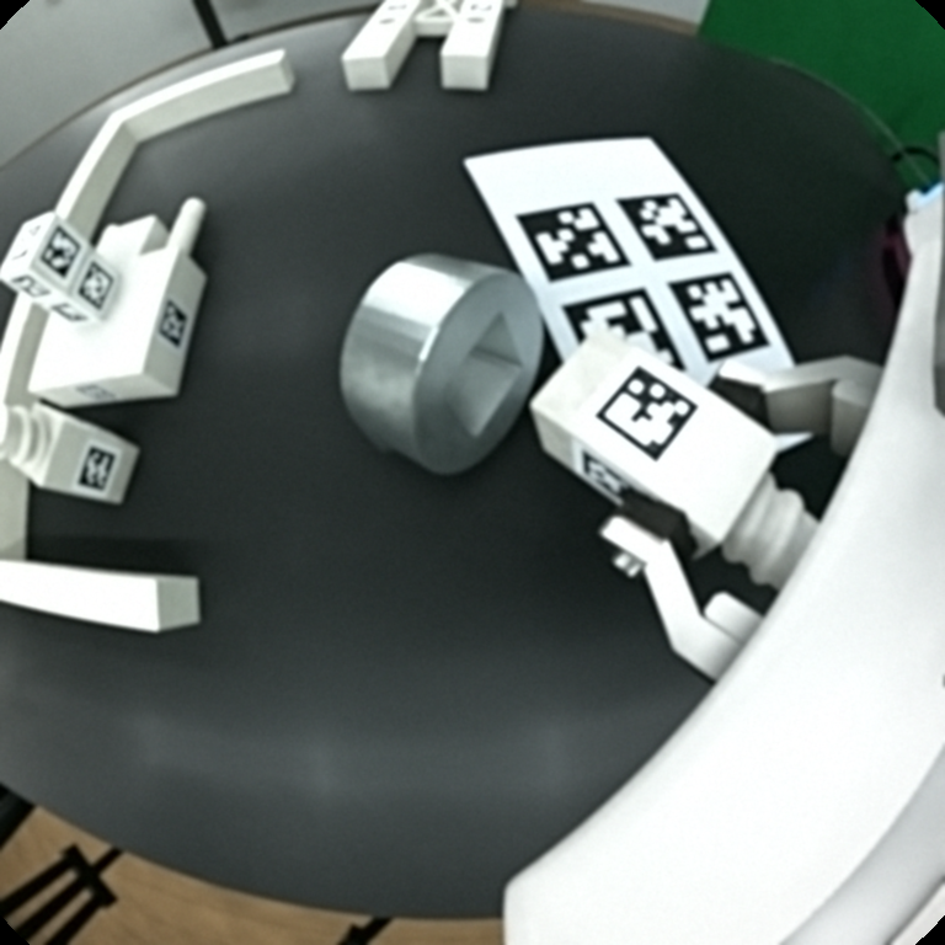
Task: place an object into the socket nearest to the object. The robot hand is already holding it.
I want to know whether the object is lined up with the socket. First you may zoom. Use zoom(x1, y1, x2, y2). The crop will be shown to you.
zoom(290, 170, 870, 750)
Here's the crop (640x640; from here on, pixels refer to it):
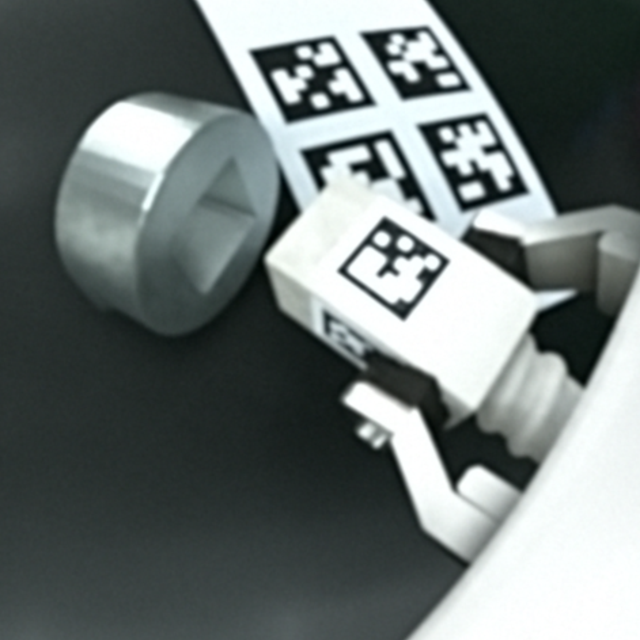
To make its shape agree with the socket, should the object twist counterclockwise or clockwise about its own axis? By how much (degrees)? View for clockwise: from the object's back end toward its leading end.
1° clockwise
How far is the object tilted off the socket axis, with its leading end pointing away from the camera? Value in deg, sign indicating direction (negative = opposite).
0
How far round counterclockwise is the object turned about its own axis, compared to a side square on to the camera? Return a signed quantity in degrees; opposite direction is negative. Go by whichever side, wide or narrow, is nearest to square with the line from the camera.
-22
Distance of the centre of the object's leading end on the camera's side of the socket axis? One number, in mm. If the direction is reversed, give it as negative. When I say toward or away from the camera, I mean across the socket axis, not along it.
5.6
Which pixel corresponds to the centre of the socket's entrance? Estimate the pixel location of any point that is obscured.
(217, 229)
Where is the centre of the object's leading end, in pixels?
(308, 242)
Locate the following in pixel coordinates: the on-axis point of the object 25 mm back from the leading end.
(388, 296)
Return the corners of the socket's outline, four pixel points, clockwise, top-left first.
(232, 152), (257, 217), (203, 297), (165, 244)
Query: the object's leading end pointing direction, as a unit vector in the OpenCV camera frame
[-0.71, -0.57, 0.41]
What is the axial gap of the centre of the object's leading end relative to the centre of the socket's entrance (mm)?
29.8
